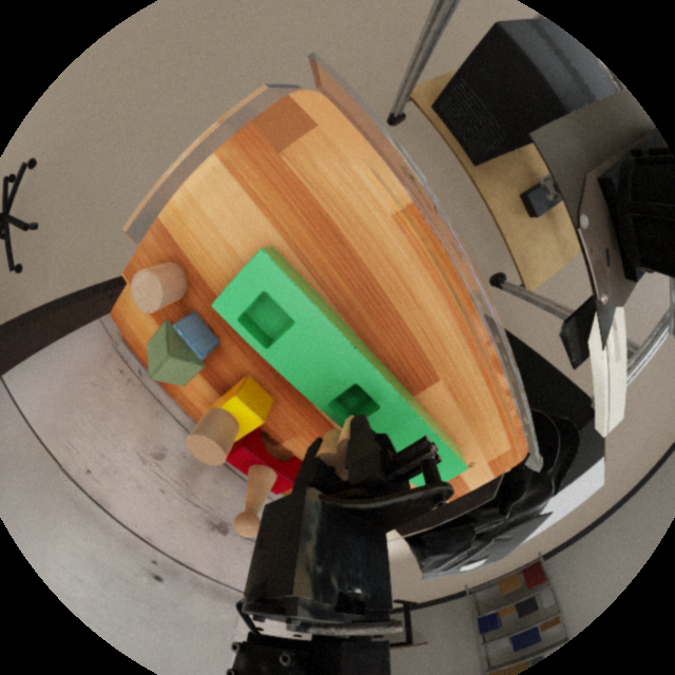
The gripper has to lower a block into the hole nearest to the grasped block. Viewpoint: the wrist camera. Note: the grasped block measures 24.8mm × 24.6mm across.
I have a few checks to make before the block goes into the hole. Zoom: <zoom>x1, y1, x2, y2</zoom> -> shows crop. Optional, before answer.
<zoom>270, 340, 430, 500</zoom>
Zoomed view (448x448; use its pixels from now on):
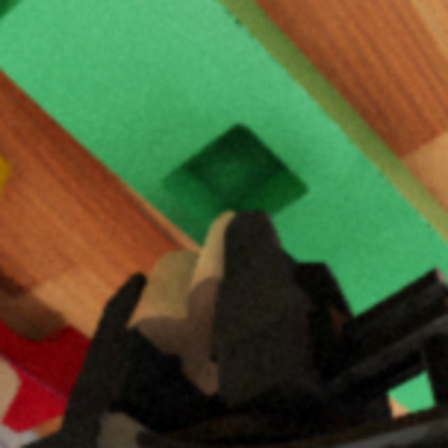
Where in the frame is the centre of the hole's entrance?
[234, 186]
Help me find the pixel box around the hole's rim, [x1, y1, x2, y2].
[155, 120, 312, 244]
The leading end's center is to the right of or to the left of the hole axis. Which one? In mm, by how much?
2 mm left
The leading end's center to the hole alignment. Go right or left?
right
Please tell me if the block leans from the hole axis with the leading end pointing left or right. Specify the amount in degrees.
8.8° right
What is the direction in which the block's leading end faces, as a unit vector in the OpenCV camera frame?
[0.19, -0.21, 0.96]
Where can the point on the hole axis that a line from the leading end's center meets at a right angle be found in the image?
[235, 234]
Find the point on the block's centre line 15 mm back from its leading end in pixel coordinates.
[215, 312]
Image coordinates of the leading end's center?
[226, 273]
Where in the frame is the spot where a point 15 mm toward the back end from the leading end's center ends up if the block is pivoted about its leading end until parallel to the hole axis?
[227, 321]
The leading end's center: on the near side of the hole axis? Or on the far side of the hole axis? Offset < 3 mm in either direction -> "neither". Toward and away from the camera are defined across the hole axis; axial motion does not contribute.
far side
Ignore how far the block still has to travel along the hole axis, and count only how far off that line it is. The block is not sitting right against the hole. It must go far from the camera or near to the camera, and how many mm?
Near to the camera, by 12 mm.
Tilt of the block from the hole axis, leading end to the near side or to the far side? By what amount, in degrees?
10.0° to the far side
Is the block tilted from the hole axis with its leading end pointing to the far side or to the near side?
far side
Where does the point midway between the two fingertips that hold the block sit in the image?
[215, 274]
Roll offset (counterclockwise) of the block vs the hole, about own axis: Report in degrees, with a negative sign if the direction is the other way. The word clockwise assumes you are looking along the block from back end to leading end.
1.6
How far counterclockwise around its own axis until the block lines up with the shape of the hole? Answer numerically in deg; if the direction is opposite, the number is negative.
-1.6
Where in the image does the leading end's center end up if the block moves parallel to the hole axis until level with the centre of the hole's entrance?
[226, 224]
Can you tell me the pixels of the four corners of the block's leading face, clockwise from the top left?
[150, 262], [232, 206], [304, 282], [222, 332]
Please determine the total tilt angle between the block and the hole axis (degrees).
13.3
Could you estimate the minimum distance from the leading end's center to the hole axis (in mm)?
12
